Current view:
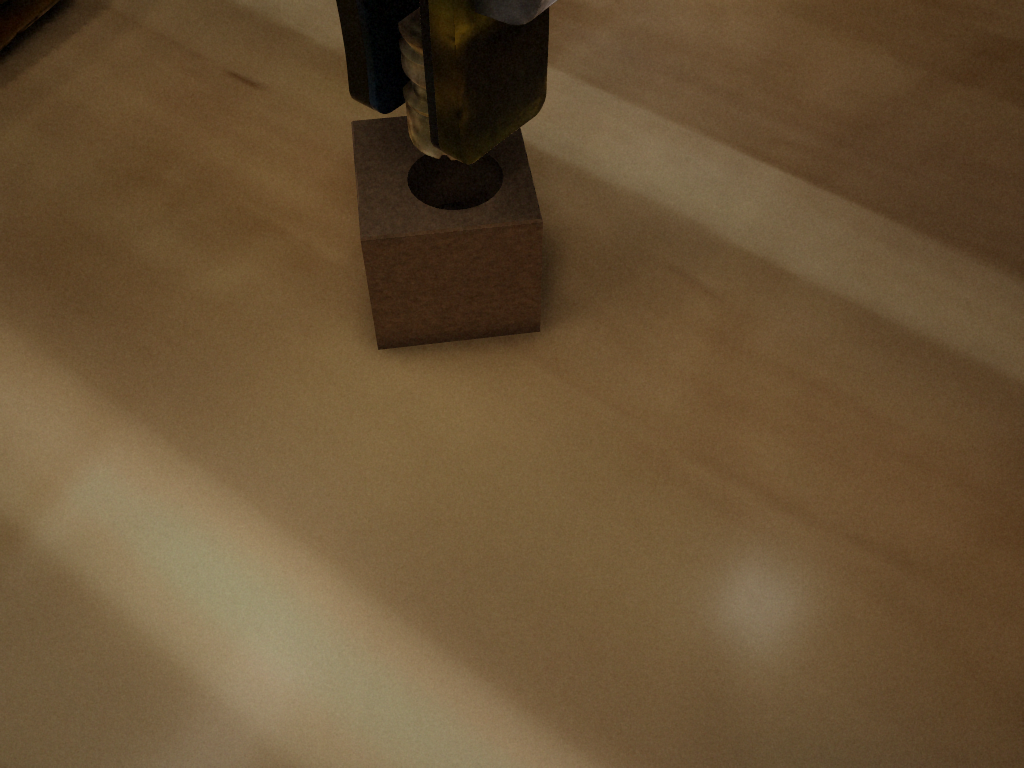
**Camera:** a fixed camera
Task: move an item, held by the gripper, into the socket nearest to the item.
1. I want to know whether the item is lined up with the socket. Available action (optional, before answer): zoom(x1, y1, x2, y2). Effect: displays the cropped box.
zoom(350, 80, 550, 280)
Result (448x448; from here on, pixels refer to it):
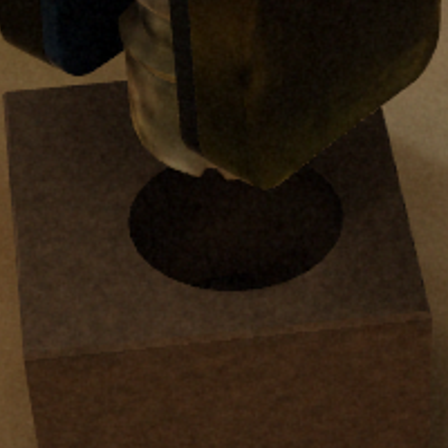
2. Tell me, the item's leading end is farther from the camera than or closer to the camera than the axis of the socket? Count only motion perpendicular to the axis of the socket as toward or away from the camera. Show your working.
Bottom at (234, 122), socket at (235, 218)
Gap along the axis ≈ 7.6 mm
Pushed straight in, it lands at (239, 200)
Its miss has a component of 17.1 px farther from the camera
Scale that way ≈ 8.39 px/mm
Offset = 17.1 / 8.39 = 2.0 mm
Final answer: Farther
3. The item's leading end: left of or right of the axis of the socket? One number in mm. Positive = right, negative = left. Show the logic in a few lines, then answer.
Bottom at (234, 122), socket at (235, 218)
Gap along the axis ≈ 7.6 mm
Pushed straight in, it lands at (239, 200)
Its miss has a component of 4.3 px right
Scale that way ≈ 12.75 px/mm
Offset = 4.3 / 12.75 = 0.3 mm
Final answer: 0.3
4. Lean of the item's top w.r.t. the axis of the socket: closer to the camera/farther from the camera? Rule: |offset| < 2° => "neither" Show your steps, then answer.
Bottom at (234, 122)
10 mm back along its center line: (225, 13)
If it were straight, that would be at (228, 12)
The difference has a component of 1.6 px closer to the camera
At about 8.32 px/mm, that's 1.6 / 8.32 = 0.2 mm
Its top leans asin(0.2 / 10) = 1° that way, so its bottom points farther from the camera
Final answer: neither
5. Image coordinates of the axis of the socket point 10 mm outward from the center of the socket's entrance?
(229, 114)
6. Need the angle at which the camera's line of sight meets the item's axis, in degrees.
51
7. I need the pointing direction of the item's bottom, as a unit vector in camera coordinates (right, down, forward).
[0.03, 0.61, 0.80]
